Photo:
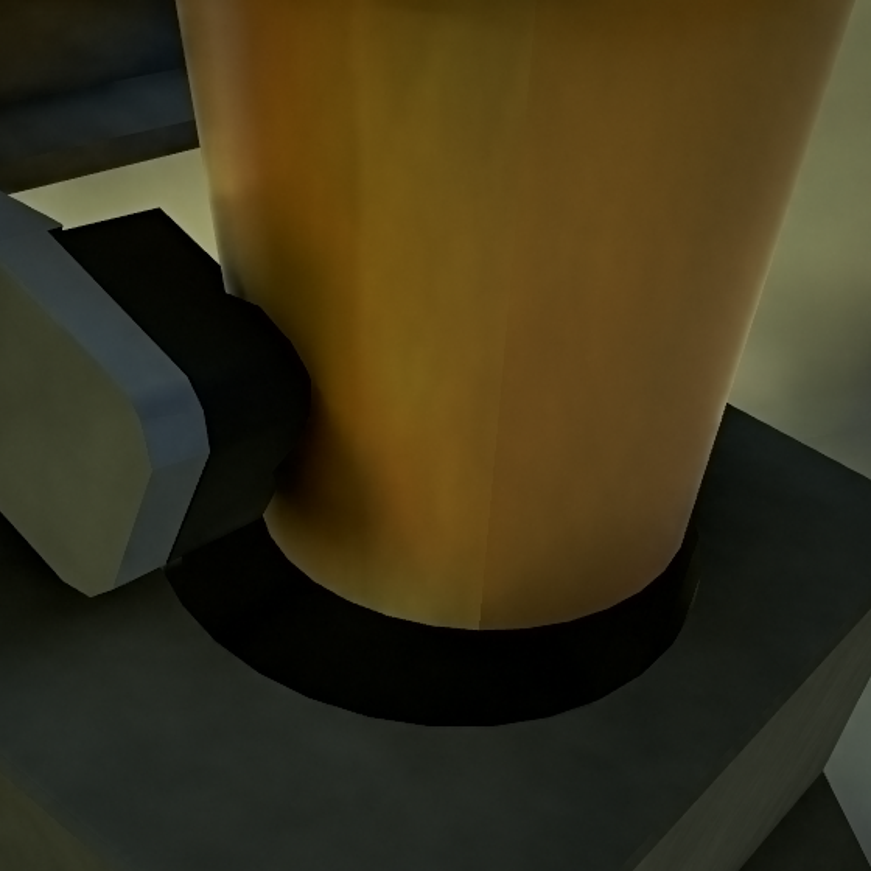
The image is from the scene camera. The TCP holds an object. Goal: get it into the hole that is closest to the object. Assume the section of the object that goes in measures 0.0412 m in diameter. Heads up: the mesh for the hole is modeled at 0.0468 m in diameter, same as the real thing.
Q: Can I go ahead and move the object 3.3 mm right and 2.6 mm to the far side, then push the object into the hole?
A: No. That move goes the wrong way. Tilt the object's rear end 5° right and 5° to the near side, pivoting on its leading end. Shift the object 3.3 mm left and 2.6 mm to the far side. Then slide it straight in.
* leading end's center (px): (471,492)
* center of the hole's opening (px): (426,513)
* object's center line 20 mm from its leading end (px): (489,267)
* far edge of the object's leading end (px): (491,381)
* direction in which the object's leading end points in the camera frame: [0.00, 0.77, 0.63]
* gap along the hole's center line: 5.5 mm
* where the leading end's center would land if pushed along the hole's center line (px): (462,540)
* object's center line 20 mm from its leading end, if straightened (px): (512,283)
